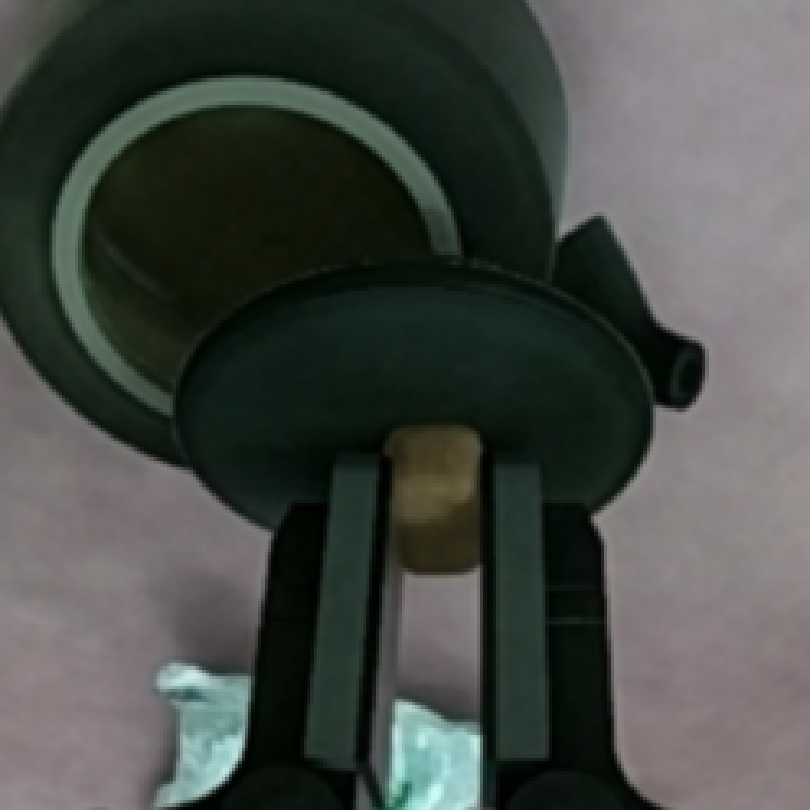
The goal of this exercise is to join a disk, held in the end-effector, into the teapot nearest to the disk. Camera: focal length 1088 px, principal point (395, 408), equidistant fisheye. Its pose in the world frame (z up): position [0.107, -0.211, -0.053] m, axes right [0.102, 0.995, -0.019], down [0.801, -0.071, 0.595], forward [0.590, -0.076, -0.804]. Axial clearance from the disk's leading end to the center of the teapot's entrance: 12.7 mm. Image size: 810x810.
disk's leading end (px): (414, 363)
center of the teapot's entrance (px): (252, 275)
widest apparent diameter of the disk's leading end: 320 px
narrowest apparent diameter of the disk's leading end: 205 px
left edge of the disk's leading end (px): (254, 347)
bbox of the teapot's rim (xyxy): [77, 105, 434, 420]
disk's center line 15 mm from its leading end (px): (412, 458)
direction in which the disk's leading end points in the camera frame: [0.02, -0.80, 0.61]
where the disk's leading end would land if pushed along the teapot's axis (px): (414, 313)
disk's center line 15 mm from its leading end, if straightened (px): (413, 434)
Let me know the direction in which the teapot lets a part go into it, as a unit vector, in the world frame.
[0.00, 0.00, -1.00]
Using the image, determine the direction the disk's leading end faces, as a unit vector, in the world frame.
[-0.28, 0.03, -0.96]
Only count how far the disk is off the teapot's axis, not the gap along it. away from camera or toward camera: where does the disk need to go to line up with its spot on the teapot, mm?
toward camera, 3 mm
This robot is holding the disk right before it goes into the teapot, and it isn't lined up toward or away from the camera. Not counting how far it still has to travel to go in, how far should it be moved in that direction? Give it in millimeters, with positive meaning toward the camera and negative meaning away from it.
+3 mm
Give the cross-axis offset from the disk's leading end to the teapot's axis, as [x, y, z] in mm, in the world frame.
[-8.3, -21.9, 0.0]
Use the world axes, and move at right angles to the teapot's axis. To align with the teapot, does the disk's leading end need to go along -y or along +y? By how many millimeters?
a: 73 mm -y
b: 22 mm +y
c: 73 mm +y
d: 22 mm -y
d
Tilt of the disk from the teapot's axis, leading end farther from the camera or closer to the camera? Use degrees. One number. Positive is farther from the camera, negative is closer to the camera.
-16
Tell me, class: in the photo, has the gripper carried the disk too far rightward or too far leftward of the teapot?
It has carried it too far rightward.
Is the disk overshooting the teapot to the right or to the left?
right
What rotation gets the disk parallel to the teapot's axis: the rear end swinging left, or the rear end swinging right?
left
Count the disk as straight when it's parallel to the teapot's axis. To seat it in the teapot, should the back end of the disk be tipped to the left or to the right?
left
